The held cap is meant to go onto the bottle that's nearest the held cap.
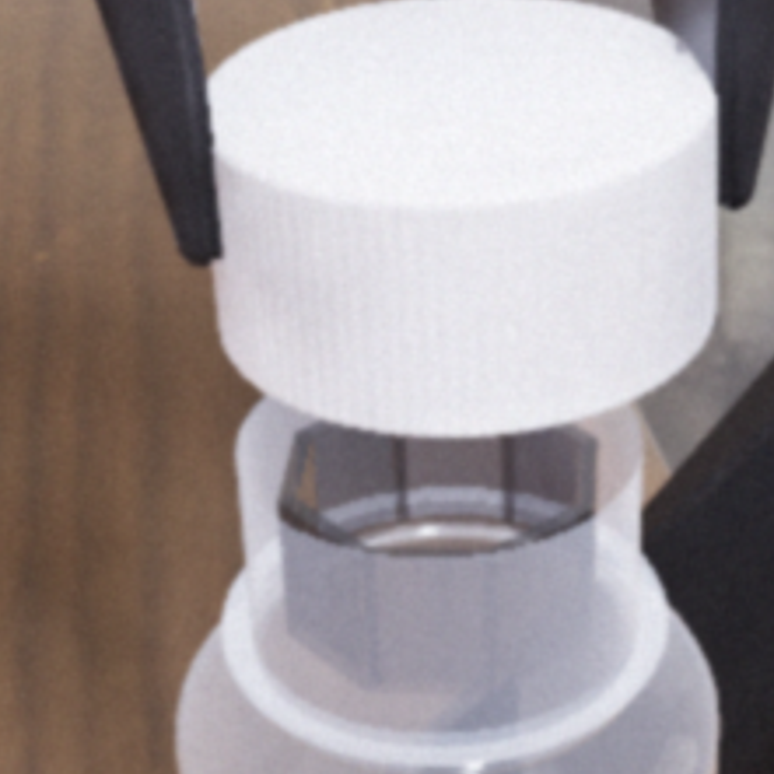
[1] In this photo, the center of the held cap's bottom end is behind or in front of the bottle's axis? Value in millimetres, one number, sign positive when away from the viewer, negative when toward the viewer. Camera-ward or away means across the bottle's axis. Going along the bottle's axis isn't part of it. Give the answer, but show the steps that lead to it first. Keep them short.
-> Lower end at (468, 307), bottle at (439, 468)
Gap along the axis ≈ 15.2 mm
Pushed straight on, it lands at (473, 477)
Its miss has a component of 10.9 px toward the viewer
Scale that way ≈ 6.91 px/mm
Offset = 10.9 / 6.91 = 1.6 mm
Answer: -1.6
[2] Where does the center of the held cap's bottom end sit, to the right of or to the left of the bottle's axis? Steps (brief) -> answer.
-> Lower end at (468, 307), bottle at (439, 468)
Gap along the axis ≈ 15.2 mm
Pushed straight on, it lands at (473, 477)
Its miss has a component of 33.5 px to the right
Scale that way ≈ 12.73 px/mm
Offset = 33.5 / 12.73 = 2.6 mm
Answer: Right
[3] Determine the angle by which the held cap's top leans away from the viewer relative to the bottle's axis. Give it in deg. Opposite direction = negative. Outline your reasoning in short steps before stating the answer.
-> If it were straight, the held cap would be seen about 61° from end-on
It's seen about 61° from end-on
Its top leans 61 - 61 = 0°
Answer: 0
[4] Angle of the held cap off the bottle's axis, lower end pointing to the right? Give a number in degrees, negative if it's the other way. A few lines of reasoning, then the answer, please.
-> Lower end at (468, 307)
10 mm back along its center line: (462, 186)
If it were straight, that would be at (465, 186)
The difference has a component of 2.6 px to the left
At about 13.8 px/mm, that's 2.6 / 13.8 = 0.2 mm
Its top leans asin(0.2 / 10) = 1° that way, so its lower end points to the right
Answer: 1
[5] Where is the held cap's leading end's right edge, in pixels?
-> (714, 294)
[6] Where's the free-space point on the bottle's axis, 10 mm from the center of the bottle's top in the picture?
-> (435, 358)
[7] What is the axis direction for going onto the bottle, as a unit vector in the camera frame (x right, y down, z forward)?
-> [0.00, 0.86, 0.51]
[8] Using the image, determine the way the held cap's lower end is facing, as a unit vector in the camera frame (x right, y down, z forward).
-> [0.02, 0.86, 0.52]
